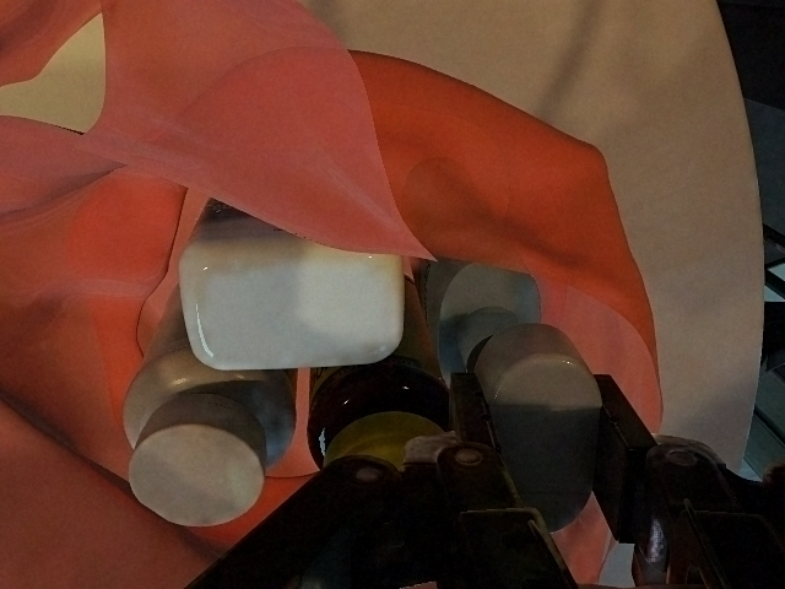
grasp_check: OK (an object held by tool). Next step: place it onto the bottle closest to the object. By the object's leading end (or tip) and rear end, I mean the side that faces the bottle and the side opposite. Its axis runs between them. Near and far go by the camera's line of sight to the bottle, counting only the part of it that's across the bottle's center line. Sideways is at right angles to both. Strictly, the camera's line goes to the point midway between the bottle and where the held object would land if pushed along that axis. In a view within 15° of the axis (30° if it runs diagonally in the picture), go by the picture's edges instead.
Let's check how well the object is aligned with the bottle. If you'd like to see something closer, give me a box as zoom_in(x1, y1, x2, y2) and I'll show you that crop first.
zoom_in(410, 280, 650, 520)
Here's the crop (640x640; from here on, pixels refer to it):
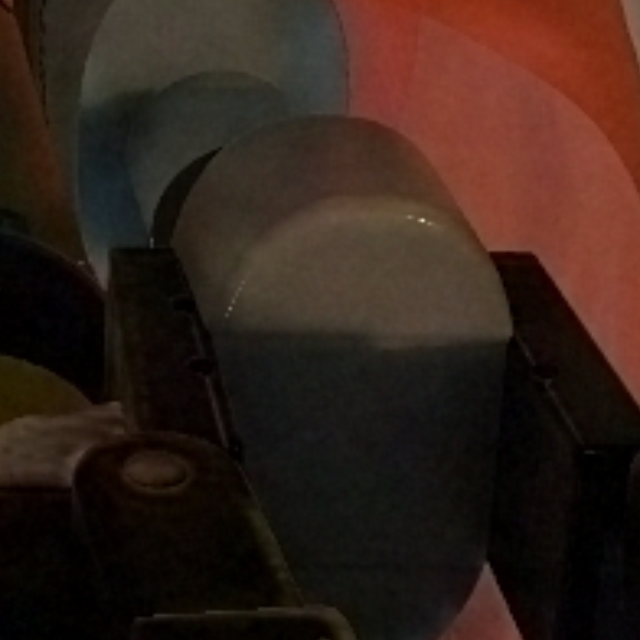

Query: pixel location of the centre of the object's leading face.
[305, 341]

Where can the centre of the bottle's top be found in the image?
[245, 223]

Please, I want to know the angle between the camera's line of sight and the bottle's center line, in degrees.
35.7°

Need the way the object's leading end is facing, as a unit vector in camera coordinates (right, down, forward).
[0.01, -0.29, 0.96]

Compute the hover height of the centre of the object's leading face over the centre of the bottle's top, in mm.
6.3 mm

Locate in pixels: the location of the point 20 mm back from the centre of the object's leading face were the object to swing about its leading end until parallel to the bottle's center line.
[367, 484]

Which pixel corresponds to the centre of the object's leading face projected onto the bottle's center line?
[261, 261]

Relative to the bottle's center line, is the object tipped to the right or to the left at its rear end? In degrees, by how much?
left, 0.8°

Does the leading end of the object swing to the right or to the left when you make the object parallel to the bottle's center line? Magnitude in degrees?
left, 0.8°

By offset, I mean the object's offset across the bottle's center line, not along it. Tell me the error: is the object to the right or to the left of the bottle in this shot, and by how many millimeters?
To the right, 0.8 millimeters

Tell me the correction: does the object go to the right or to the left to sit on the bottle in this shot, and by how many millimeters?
To the left, 0.8 millimeters

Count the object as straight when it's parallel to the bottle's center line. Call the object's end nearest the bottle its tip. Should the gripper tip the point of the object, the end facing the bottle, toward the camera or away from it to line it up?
Toward the camera

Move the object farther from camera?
No

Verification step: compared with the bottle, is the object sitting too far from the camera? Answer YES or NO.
YES
